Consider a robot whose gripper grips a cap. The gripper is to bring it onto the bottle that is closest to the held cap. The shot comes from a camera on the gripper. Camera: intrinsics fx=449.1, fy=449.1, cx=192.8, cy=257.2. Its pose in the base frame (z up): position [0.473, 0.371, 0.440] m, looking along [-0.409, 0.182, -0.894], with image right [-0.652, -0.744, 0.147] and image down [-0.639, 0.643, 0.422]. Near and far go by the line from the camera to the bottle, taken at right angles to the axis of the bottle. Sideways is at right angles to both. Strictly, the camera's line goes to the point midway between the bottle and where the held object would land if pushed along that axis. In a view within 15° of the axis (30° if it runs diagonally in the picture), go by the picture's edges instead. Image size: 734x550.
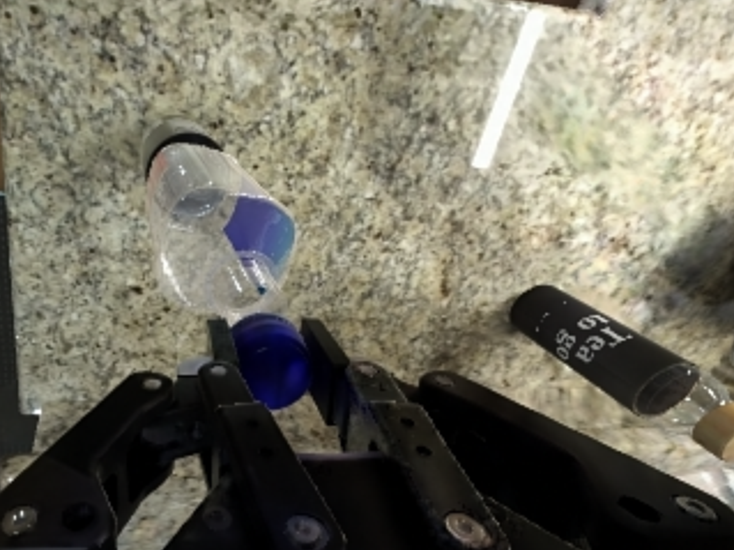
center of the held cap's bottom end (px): [261, 348]
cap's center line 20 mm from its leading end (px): [272, 378]
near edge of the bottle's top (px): [243, 286]
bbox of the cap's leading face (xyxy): [221, 312, 302, 383]
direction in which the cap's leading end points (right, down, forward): [-0.04, -0.31, 0.95]
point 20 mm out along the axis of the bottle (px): [271, 343]
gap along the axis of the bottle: 5.8 mm
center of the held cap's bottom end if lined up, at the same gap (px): [259, 320]
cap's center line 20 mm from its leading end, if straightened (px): [278, 384]
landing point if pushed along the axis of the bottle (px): [257, 339]

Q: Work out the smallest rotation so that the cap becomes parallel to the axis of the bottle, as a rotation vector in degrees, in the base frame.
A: [0, -10, 0]

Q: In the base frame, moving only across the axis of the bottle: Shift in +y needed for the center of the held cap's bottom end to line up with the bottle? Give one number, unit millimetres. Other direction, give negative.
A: -7.2

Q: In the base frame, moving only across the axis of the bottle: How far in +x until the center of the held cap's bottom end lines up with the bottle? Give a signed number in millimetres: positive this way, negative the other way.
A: 10.7

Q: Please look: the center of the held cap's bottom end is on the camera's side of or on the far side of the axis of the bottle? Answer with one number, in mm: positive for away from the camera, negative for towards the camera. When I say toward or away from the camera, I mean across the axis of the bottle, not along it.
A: 12.3

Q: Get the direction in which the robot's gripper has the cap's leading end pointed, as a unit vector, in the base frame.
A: [-0.17, 0.00, -0.99]

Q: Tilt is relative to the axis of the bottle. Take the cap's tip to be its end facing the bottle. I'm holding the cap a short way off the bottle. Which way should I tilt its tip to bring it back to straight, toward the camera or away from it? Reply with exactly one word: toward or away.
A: toward

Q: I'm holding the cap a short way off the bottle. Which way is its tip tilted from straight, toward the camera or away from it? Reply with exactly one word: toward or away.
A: away
